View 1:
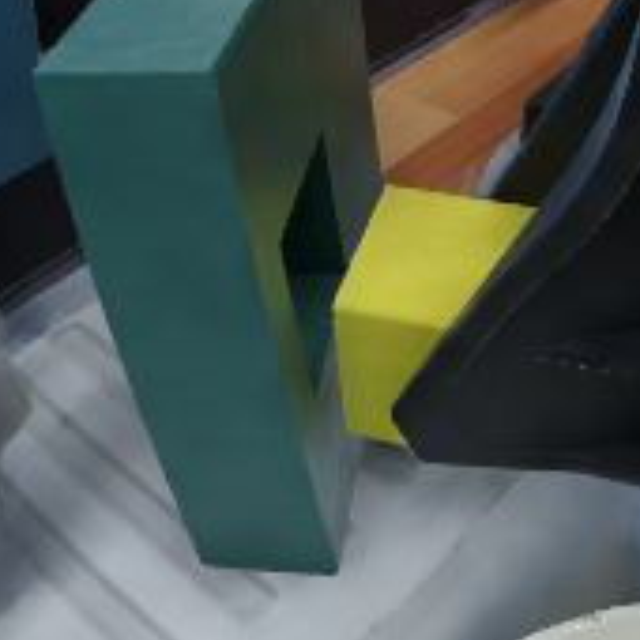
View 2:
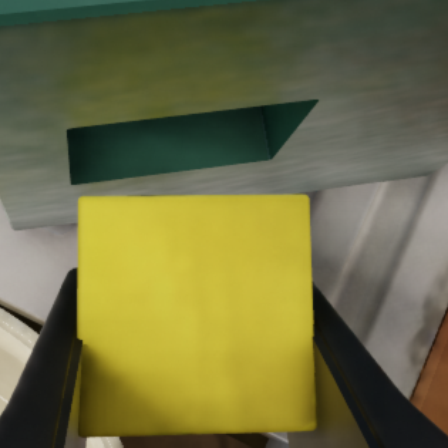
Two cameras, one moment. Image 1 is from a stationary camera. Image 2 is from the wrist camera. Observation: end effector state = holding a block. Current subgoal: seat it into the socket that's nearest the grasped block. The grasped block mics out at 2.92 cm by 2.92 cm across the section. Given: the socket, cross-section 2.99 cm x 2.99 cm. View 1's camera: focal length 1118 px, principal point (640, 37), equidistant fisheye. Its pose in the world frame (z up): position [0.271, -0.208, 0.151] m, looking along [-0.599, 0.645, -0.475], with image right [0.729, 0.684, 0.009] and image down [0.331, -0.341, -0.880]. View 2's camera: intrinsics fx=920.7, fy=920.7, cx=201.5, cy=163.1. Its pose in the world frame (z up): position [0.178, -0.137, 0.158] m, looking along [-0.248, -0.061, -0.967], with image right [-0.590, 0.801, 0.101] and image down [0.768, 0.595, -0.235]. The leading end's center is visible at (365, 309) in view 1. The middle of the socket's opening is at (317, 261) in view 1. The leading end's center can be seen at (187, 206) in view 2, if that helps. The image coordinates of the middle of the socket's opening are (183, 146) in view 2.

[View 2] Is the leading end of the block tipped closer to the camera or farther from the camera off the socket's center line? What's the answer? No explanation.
Closer
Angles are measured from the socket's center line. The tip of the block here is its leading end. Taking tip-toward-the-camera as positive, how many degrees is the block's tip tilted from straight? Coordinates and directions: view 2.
4 degrees
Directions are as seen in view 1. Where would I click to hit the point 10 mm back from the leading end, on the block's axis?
(425, 320)
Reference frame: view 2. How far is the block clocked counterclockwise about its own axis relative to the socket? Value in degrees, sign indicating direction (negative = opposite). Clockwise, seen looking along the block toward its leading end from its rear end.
3
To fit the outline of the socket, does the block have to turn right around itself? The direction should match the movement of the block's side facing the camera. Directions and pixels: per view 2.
Yes
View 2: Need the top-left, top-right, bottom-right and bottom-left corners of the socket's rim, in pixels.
(66, 128), (320, 98), (271, 159), (70, 185)
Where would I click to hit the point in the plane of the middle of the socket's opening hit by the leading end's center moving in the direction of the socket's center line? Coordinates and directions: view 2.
(181, 164)
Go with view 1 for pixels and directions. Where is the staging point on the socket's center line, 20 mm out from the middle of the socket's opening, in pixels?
(444, 263)
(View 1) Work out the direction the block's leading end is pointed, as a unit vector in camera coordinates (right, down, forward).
[-0.99, -0.13, 0.03]
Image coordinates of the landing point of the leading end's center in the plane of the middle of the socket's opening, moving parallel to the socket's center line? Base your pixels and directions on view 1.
(328, 308)
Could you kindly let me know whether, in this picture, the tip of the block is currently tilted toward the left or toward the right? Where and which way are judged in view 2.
The tip is tilted toward the right.
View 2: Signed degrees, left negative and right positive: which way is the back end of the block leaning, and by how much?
-8°
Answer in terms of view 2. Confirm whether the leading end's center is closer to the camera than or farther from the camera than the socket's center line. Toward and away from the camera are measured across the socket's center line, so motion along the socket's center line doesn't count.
Farther
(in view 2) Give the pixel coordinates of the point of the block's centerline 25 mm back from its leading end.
(190, 388)
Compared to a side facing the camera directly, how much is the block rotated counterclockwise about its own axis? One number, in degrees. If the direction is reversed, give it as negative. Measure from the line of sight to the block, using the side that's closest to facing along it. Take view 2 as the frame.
-4
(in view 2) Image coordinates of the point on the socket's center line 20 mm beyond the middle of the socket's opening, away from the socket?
(206, 298)
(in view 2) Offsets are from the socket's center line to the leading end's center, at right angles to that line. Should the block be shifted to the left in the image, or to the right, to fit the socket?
It should be shifted to the right.
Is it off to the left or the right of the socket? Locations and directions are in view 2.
left
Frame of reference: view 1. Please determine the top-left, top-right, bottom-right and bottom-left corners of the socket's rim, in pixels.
(322, 128), (347, 275), (314, 399), (279, 244)
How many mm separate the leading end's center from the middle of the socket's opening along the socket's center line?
6 mm
